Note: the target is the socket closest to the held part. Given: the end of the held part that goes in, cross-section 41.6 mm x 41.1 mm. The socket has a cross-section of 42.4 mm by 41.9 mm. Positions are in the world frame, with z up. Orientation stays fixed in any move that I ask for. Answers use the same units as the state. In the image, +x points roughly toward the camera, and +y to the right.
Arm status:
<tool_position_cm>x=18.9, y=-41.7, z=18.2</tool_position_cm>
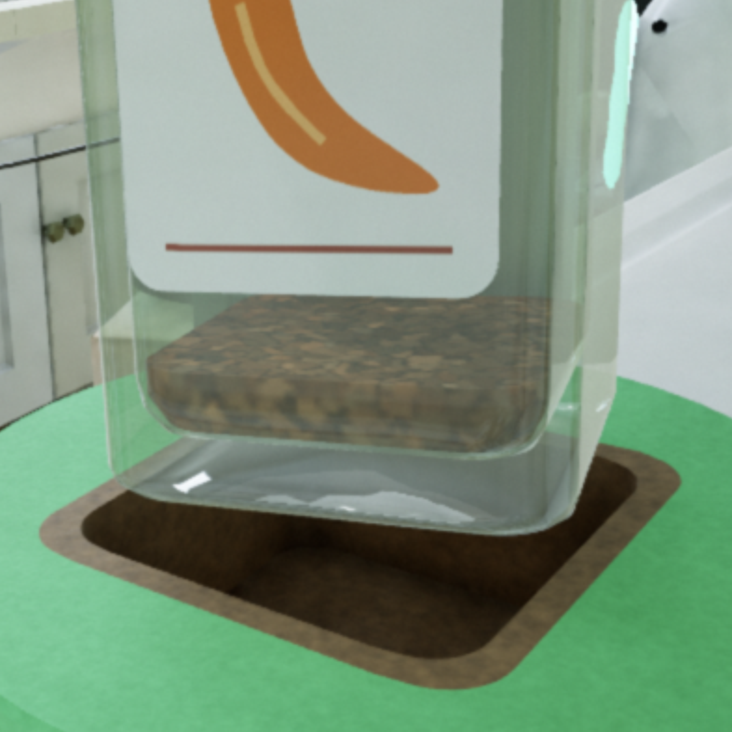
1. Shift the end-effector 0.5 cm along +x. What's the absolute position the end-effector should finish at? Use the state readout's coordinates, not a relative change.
x=19.4, y=-41.7, z=18.2
